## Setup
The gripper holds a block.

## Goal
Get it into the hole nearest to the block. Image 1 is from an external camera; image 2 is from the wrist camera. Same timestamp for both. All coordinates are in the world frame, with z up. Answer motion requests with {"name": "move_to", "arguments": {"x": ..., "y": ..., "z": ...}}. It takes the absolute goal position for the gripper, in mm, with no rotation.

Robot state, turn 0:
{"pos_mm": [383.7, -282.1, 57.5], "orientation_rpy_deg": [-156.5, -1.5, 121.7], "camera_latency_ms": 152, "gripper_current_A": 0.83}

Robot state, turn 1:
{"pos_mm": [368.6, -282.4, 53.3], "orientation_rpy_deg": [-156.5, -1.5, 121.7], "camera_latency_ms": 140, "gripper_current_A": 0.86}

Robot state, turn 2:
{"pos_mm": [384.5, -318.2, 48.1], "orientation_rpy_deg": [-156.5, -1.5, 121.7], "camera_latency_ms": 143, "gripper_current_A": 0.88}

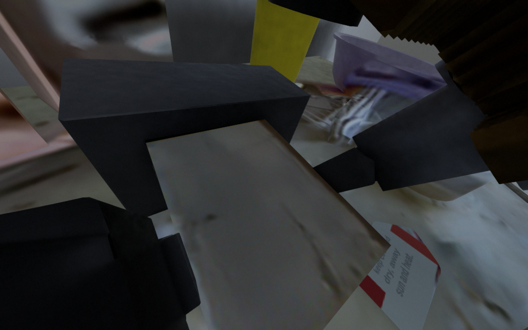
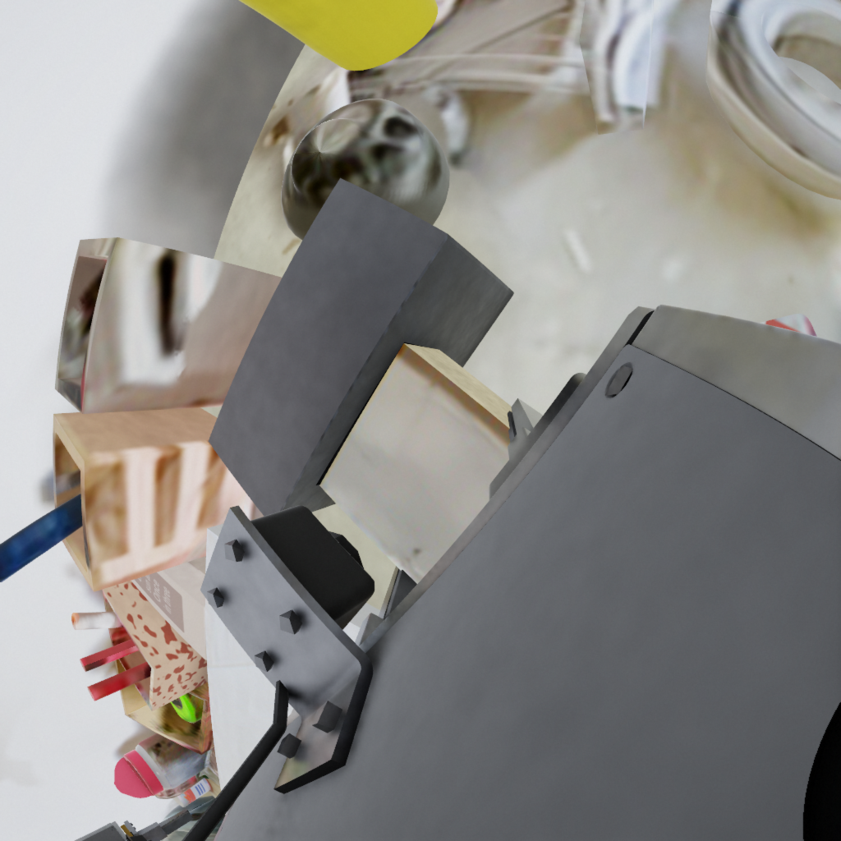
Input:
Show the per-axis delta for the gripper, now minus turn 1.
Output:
[15.9, -35.8, -5.2]
